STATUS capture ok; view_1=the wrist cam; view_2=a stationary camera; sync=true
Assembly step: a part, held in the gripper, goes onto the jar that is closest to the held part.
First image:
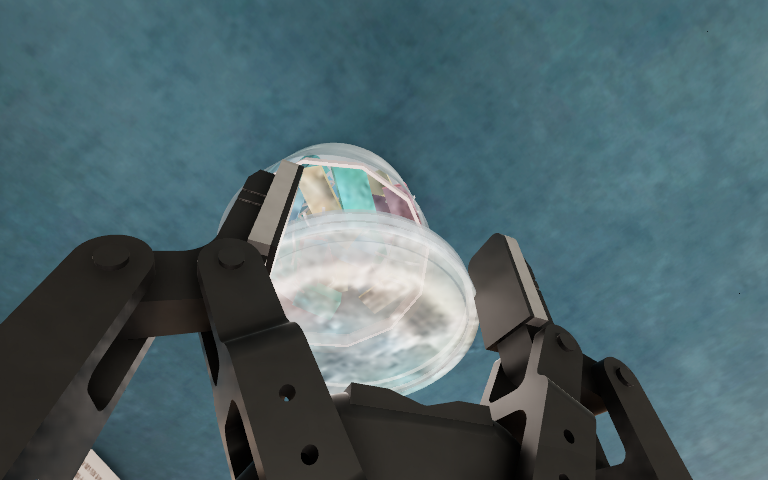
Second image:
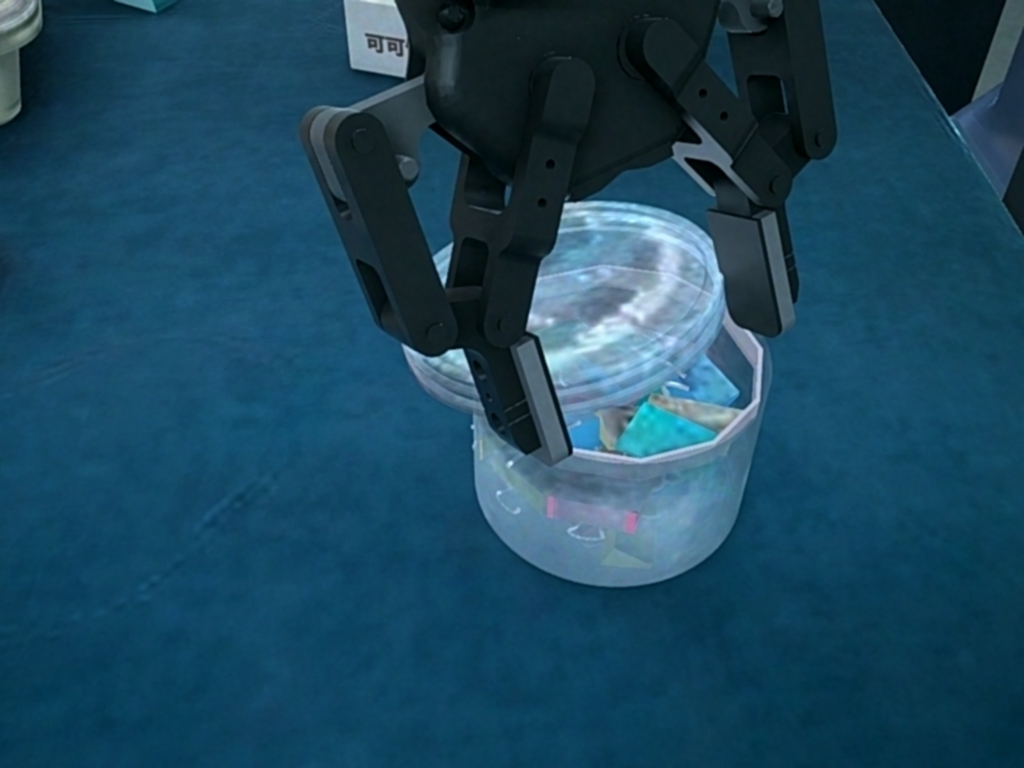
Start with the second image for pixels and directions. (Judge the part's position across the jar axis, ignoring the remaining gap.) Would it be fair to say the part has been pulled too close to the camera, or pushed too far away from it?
pulled
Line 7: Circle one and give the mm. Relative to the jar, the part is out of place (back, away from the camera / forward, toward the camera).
Forward, toward the camera, 2.4 mm
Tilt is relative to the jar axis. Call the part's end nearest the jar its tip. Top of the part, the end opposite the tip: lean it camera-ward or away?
Camera-ward
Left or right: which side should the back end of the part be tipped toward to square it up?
Right
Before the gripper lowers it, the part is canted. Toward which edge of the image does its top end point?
Left
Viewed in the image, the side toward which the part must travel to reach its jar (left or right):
Right
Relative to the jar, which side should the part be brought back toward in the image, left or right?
Right
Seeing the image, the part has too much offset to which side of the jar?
The left
